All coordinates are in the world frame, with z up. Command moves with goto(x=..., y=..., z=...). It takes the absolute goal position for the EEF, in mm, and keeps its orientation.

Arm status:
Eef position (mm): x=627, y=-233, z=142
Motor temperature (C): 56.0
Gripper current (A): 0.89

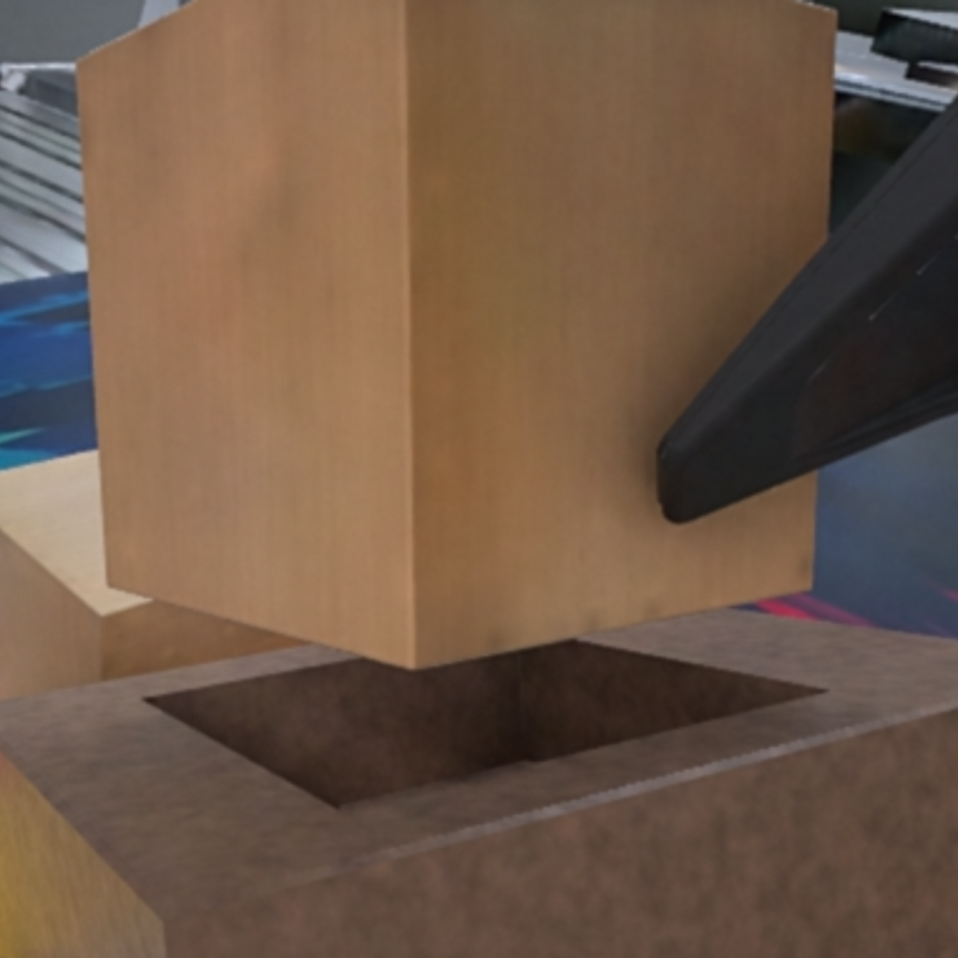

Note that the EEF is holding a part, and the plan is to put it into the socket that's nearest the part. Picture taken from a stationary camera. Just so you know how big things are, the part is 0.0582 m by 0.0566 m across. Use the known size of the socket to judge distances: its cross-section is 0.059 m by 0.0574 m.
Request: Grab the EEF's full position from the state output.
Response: x=627, y=-233, z=142
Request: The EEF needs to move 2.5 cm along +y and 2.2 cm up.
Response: goto(x=627, y=-208, z=164)
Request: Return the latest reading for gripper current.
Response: 0.89 A
